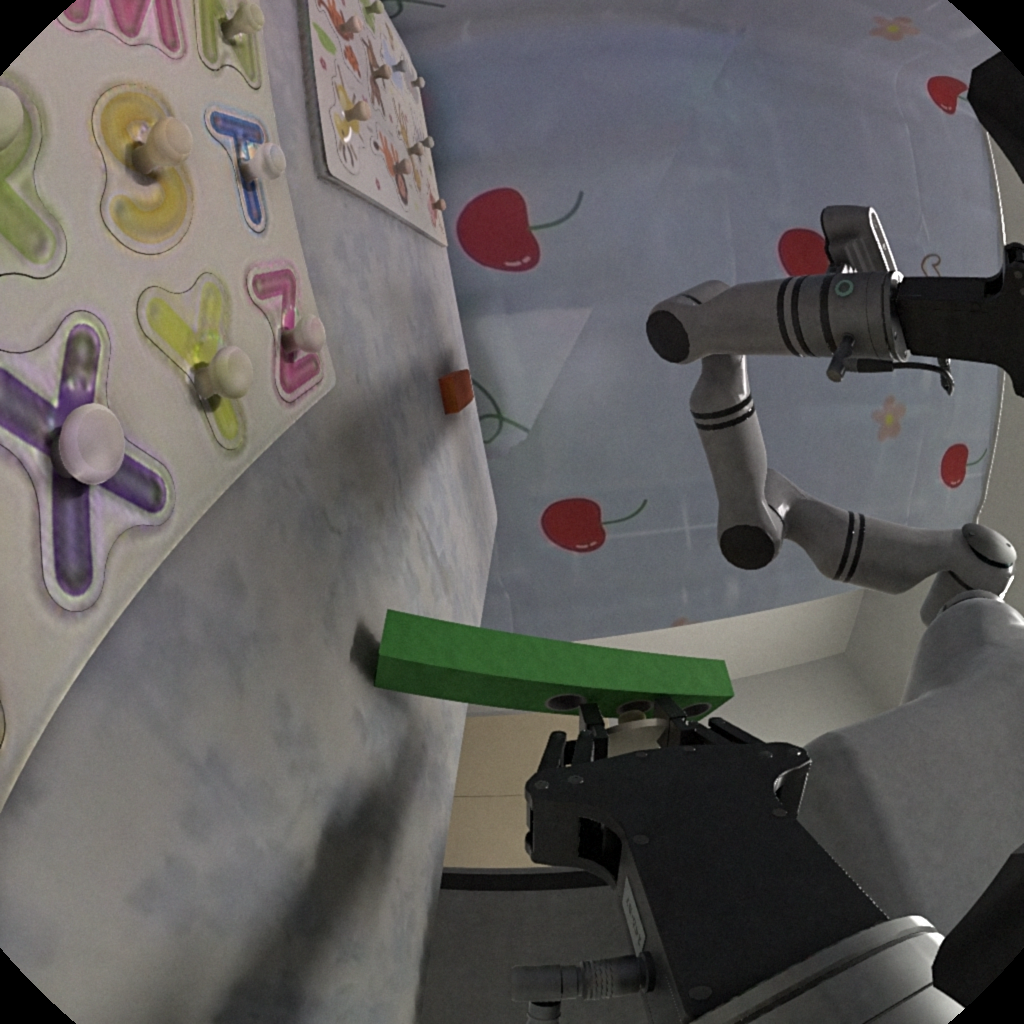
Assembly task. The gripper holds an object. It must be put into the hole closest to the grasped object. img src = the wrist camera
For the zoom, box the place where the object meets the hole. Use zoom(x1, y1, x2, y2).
zoom(580, 670, 680, 770)
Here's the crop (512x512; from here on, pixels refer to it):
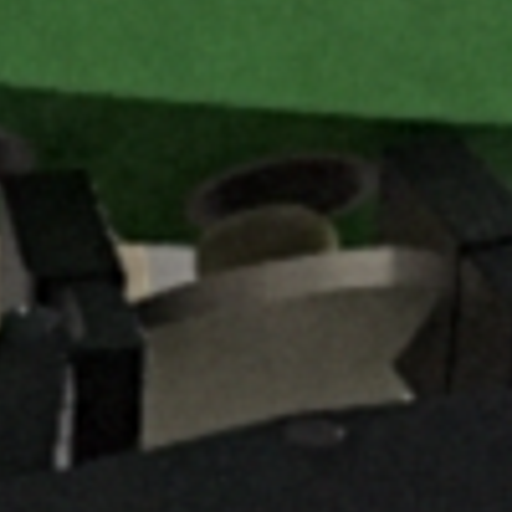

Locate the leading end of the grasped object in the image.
(259,218)

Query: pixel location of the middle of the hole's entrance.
(282,195)

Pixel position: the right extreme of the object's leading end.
(320,207)

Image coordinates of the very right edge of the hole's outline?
(366,179)

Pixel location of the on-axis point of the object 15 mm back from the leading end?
(283,377)

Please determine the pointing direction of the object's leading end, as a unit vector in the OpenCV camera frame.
[-0.01, -0.67, 0.74]

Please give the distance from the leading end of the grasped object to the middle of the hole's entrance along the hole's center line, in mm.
3 mm

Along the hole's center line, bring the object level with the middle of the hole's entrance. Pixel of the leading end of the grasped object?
(255,191)

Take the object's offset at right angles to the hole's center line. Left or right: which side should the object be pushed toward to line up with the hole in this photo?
right

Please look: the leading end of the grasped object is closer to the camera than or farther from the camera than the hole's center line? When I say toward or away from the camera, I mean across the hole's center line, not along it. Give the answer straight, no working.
closer

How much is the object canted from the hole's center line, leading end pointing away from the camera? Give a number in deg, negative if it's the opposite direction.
-0.1

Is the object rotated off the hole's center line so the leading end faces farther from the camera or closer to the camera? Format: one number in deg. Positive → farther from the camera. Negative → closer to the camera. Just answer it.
-0.1
